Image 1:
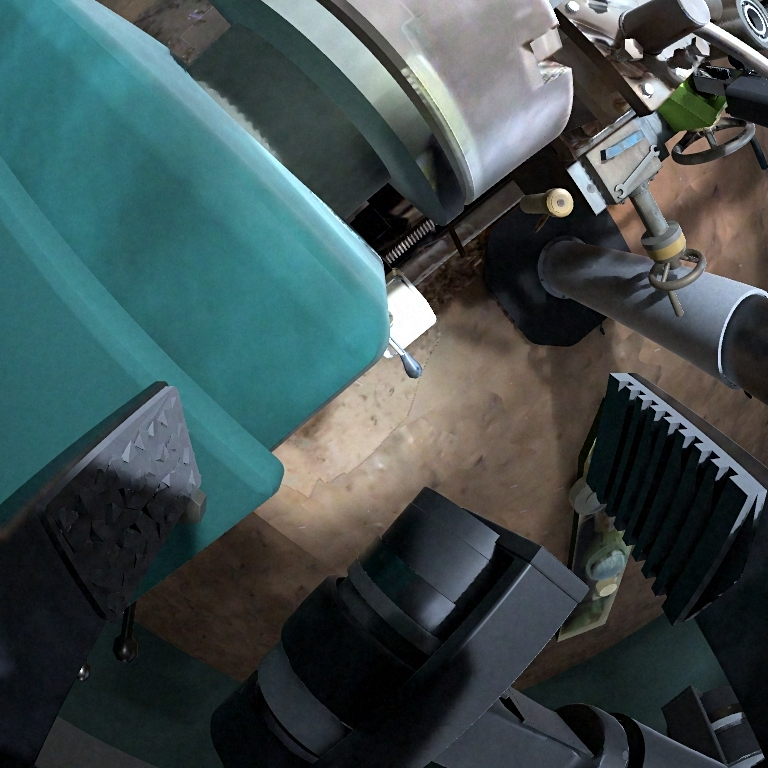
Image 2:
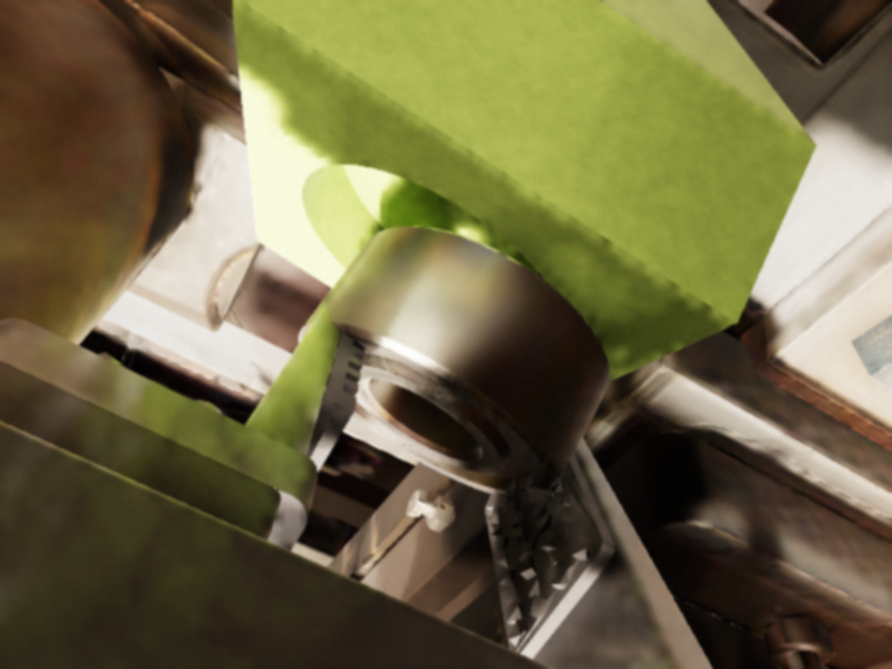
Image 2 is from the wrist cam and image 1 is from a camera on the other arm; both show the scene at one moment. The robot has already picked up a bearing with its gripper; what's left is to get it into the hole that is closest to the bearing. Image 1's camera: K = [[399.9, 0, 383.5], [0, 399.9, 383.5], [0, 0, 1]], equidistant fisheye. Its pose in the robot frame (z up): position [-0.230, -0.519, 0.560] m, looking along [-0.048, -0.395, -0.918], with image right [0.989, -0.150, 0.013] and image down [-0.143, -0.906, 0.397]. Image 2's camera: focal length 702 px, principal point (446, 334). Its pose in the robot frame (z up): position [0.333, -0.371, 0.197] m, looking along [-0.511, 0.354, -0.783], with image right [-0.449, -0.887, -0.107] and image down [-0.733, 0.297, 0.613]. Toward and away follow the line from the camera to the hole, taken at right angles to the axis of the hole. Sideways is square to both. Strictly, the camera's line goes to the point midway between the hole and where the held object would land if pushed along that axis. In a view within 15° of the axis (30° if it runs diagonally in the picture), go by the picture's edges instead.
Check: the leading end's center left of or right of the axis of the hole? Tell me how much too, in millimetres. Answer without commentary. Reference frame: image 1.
0.6 mm left

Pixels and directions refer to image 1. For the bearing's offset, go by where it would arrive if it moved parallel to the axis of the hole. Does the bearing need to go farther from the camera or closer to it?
Farther from the camera, by 12.6 mm.

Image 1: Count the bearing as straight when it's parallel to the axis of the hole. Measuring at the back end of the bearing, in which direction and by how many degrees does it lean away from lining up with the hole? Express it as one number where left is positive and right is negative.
-4°

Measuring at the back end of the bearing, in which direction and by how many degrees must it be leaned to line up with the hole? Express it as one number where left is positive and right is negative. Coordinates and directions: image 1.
+4°

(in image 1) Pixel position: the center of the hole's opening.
(703, 86)

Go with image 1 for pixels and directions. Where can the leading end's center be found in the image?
(701, 88)

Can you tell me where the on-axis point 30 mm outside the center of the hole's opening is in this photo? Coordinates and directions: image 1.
(708, 72)

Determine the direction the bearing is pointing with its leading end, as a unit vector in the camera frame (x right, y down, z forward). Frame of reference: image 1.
[0.20, 0.12, 0.97]

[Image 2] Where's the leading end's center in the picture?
(481, 321)

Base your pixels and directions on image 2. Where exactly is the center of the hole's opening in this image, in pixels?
(430, 274)

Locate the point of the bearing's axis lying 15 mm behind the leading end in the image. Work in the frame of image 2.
(440, 388)

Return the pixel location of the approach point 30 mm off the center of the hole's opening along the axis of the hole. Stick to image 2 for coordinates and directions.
(341, 412)

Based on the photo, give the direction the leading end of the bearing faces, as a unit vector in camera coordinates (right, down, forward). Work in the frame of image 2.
[0.50, -0.77, 0.40]

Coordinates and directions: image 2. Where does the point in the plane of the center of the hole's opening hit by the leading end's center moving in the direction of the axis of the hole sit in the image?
(489, 309)

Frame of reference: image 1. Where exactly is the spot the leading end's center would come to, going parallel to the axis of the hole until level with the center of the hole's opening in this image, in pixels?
(701, 89)
